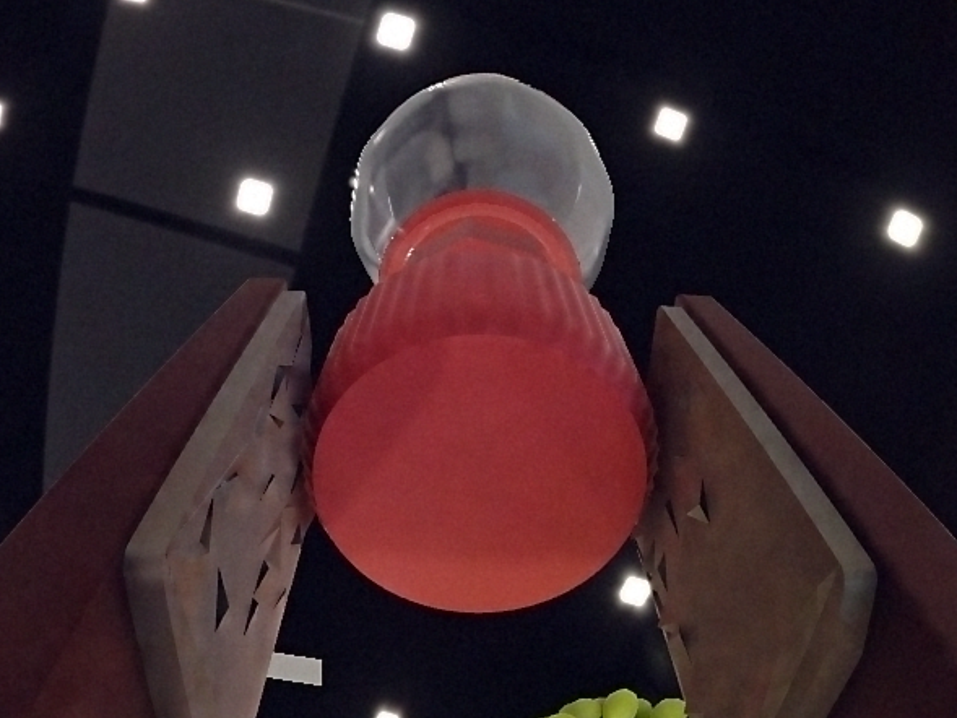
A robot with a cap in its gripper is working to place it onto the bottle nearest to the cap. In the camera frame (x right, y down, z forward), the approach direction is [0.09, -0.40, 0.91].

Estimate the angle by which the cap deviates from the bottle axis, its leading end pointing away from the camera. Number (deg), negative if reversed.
-3
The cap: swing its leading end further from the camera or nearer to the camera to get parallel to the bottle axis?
further
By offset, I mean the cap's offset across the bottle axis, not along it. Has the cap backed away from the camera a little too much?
No
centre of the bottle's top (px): [479, 327]
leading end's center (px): [478, 397]
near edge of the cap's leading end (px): [482, 248]
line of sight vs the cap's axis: 28°
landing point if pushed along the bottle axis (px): [480, 305]
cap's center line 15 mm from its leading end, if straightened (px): [475, 476]
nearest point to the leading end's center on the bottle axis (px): [476, 425]
